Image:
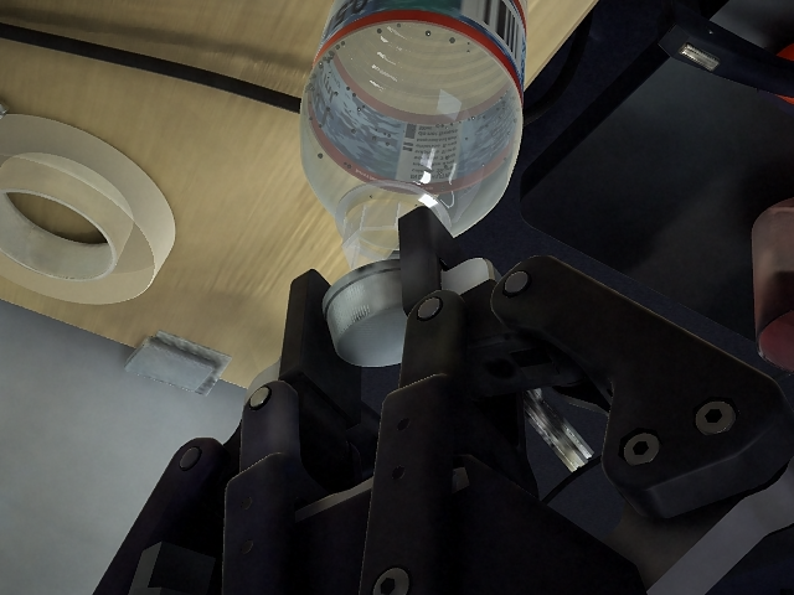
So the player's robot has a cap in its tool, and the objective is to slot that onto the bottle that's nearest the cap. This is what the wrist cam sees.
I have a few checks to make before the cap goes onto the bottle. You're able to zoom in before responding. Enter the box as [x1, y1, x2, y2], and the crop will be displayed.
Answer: [260, 130, 500, 370]
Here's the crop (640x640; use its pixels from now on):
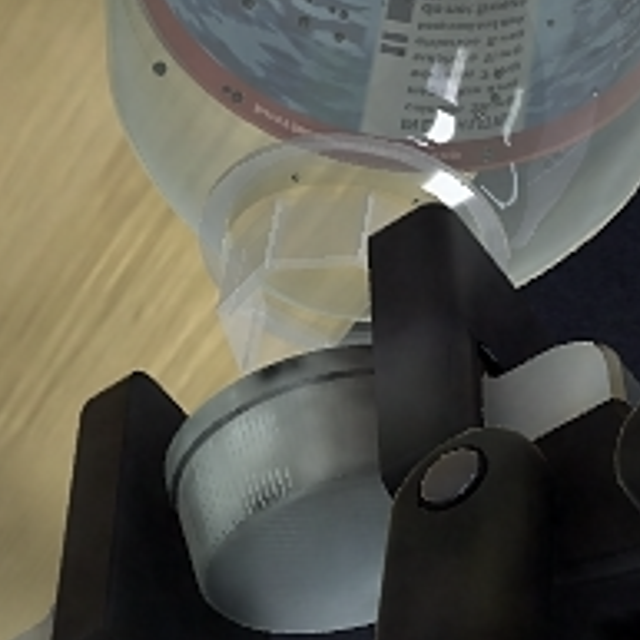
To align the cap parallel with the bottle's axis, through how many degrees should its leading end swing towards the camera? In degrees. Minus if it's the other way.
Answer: -3
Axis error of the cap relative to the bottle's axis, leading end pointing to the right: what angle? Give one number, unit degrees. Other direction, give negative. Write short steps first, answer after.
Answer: Leading end at (323, 440)
10 mm back along its center line: (350, 535)
If it were straight, that would be at (306, 531)
The difference has a component of 43.7 px to the right
At about 11.64 px/mm, that's 43.7 / 11.64 = 3.8 mm
Its tail end leans asin(3.8 / 10) = 22° that way, so its leading end points to the left
Answer: -22
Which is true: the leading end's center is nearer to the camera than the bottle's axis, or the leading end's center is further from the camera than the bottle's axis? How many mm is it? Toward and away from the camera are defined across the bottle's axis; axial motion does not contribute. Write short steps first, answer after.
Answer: Leading end at (323, 440), bottle at (337, 337)
Gap along the axis ≈ 16.6 mm
Pushed straight on, it lands at (348, 302)
Its miss has a component of 36.1 px nearer to the camera
Scale that way ≈ 6.97 px/mm
Offset = 36.1 / 6.97 = 5.2 mm
Answer: 5.2 mm nearer
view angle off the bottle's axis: 50°
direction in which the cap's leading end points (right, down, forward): [-0.24, -0.82, 0.52]
